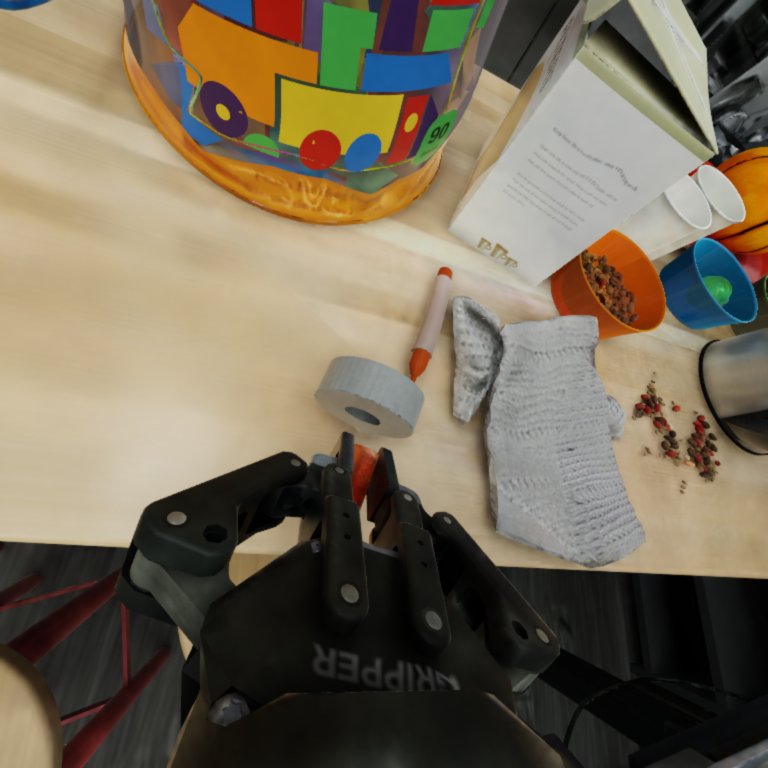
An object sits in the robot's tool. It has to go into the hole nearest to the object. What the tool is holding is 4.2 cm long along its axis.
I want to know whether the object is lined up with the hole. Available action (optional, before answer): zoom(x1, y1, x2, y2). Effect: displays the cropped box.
zoom(310, 390, 430, 510)
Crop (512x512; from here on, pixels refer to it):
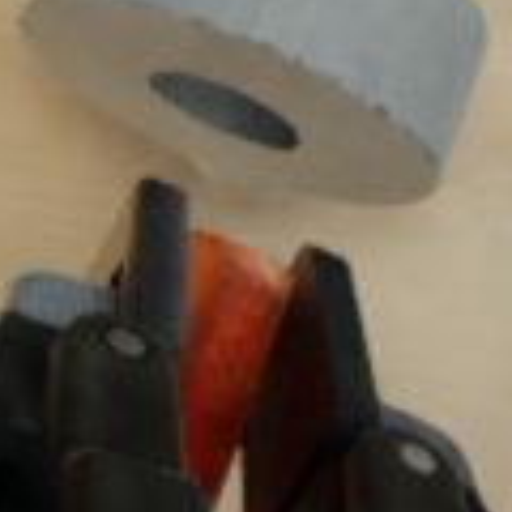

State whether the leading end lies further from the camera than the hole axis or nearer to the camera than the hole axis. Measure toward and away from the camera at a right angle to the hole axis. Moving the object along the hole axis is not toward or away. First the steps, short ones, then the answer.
Leading end at (231,255), hole at (226,111)
Gap along the axis ≈ 20.8 mm
Pushed straight in, it lands at (287,112)
Its miss has a component of 22.2 px nearer to the camera
Scale that way ≈ 2.08 px/mm
Offset = 22.2 / 2.08 = 10.7 mm
=> Nearer
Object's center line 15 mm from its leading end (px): (189,366)
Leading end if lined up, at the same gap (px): (170,246)
